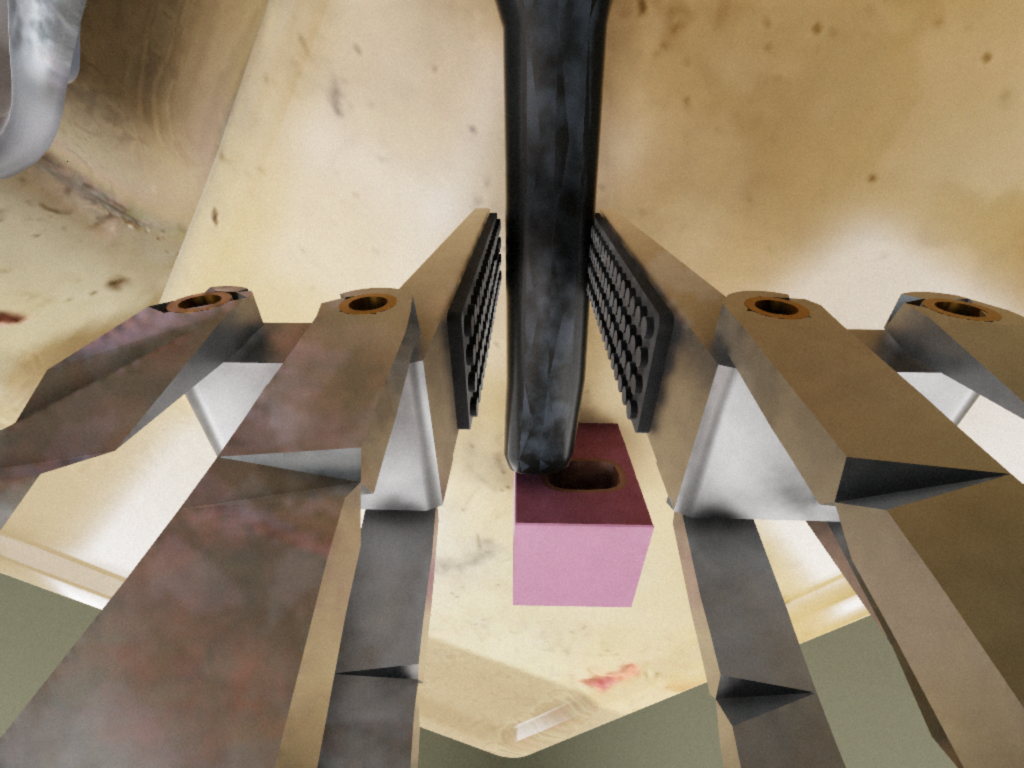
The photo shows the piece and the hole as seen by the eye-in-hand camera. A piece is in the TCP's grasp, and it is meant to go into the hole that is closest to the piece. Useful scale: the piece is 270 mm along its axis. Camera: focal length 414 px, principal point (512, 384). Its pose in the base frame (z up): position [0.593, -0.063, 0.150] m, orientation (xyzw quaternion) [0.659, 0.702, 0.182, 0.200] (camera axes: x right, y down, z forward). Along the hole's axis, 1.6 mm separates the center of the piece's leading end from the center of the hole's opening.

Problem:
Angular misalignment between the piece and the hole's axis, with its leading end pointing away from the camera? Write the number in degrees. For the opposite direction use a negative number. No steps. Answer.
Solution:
-1
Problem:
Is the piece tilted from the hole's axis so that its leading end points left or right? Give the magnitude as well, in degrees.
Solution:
right, 1°
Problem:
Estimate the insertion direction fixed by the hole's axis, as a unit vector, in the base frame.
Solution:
[1.00, 0.04, 0.00]
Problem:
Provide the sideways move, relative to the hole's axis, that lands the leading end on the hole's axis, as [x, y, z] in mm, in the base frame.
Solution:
[-0.7, 17.3, 1.1]
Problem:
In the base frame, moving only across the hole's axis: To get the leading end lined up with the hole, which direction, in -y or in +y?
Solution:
+y
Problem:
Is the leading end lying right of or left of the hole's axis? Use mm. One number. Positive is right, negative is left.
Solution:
-17.4
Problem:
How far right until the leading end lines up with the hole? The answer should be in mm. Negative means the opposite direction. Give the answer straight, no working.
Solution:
17.4
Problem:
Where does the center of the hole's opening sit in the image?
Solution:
(582, 474)
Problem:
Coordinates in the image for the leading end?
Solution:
(537, 467)
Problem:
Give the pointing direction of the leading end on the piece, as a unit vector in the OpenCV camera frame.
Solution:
[0.00, 0.86, 0.51]
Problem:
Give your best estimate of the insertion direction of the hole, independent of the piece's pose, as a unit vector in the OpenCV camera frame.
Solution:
[-0.01, 0.85, 0.52]
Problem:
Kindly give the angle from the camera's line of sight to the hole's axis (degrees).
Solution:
47°
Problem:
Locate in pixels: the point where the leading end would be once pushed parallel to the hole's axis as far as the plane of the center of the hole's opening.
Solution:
(536, 470)
